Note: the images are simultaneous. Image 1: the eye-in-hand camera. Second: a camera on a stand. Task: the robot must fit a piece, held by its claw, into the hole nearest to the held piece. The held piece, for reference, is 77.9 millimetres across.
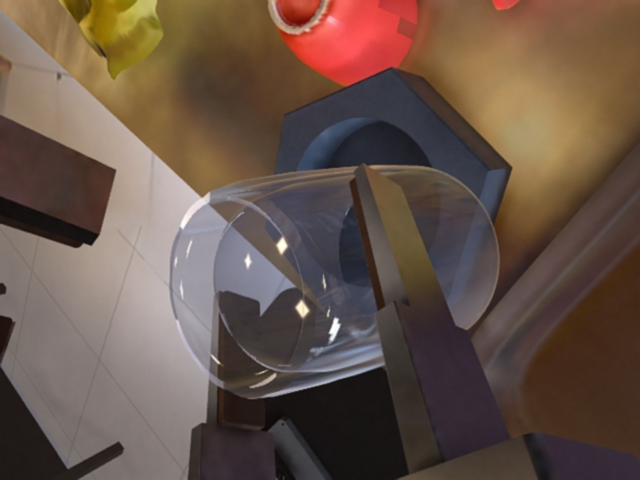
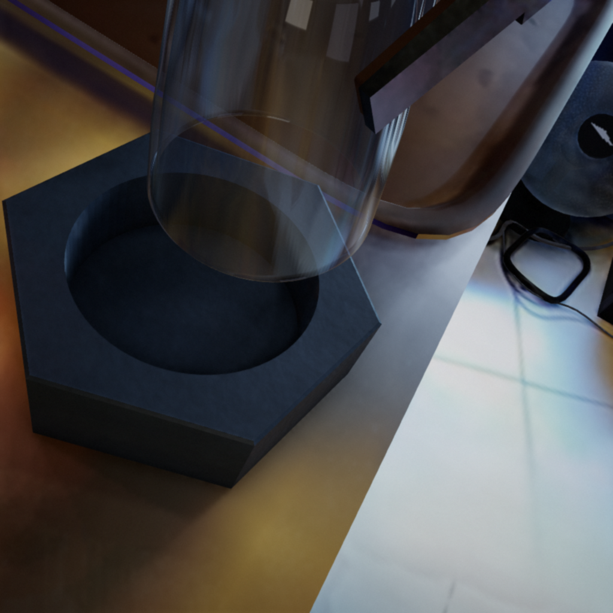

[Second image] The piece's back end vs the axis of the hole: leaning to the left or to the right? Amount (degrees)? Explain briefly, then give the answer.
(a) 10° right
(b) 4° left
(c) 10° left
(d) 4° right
Leading end at [263, 191]
50 mm back along its center line: [287, 71]
If it were straight, that would be at [302, 69]
The difference has a component of 13.4 px to the left
At about 3.56 px/mm, that's 13.4 / 3.56 = 3.8 mm
Its back end leans asin(3.8 / 50) = 4° that way, so its leading end points to the right
Answer: b

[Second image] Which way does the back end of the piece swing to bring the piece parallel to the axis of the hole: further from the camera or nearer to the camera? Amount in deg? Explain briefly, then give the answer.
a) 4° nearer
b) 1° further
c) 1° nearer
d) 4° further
If it were straight, the piece would be seen about 47° from end-on
It's seen about 43° from end-on
Its back end leans 47 - 43 = 4° nearer to the camera, so its leading end points further from the camera
Answer: d

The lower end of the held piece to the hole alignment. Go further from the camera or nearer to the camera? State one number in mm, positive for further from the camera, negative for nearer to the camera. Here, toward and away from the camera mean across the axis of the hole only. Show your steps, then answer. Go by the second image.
The second image: leading end at [263, 191], hole at [198, 263]
The first image: leading end at [409, 255], hole at [358, 204]
Let g be the gap along the axis, d the offset away from the second image's camera, and s the offset to the right in the second image
s ≈ 13.9 mm
In the second image it looks 29.3 mm out along the axis: 0.63 g + 0.78 d - 0.04 s = 29.3
In the first image it looks -17.7 mm out along the axis: 0.51 g - 0.79 d + 0.35 s = -17.7
Solving: g = 6.7 mm, d = 32.9 mm
Answer: -32.9
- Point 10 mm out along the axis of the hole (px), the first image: [347, 206]
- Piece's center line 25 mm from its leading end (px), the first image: [380, 261]
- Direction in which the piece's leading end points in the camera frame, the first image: [0.60, -0.07, 0.80]
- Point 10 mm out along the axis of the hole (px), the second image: [203, 243]
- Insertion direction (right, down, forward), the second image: [-0.28, 0.56, 0.78]
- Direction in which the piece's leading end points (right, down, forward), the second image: [-0.20, 0.53, 0.82]
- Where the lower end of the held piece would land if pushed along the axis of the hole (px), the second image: [258, 205]
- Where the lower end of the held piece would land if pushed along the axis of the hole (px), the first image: [415, 253]

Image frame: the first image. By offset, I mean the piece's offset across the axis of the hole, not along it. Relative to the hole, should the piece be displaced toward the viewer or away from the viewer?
Away from the viewer

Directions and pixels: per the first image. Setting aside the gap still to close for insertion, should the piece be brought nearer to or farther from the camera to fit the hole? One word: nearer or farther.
farther
